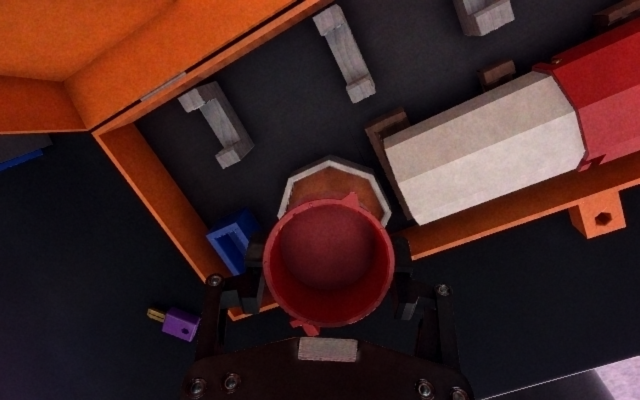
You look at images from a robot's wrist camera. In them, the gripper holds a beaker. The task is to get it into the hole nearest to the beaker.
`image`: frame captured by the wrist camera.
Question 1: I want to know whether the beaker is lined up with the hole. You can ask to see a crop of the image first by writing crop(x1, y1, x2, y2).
crop(190, 80, 440, 330)
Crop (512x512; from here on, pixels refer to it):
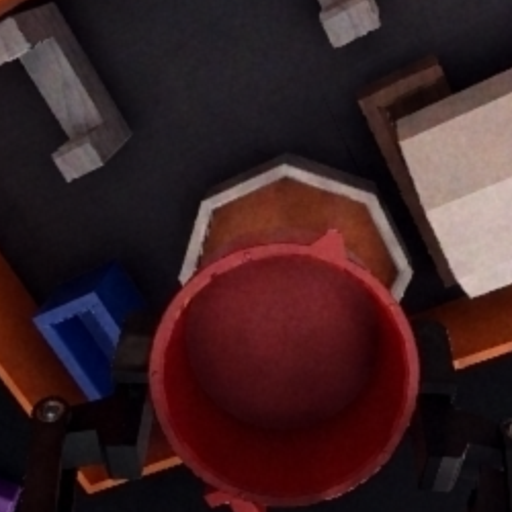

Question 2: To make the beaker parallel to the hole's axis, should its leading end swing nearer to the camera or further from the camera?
Nearer

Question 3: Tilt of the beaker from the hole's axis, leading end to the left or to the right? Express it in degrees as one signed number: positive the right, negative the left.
-3

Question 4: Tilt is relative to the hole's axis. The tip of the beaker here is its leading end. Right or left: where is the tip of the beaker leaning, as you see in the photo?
left
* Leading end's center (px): (282, 332)
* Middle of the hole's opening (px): (293, 276)
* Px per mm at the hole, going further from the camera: 2.9
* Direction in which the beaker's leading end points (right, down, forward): [0.01, -0.10, 0.99]
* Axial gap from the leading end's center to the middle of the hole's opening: 32.7 mm
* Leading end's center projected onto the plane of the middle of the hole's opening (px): (293, 275)
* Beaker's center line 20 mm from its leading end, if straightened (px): (273, 377)
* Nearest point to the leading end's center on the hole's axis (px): (282, 334)
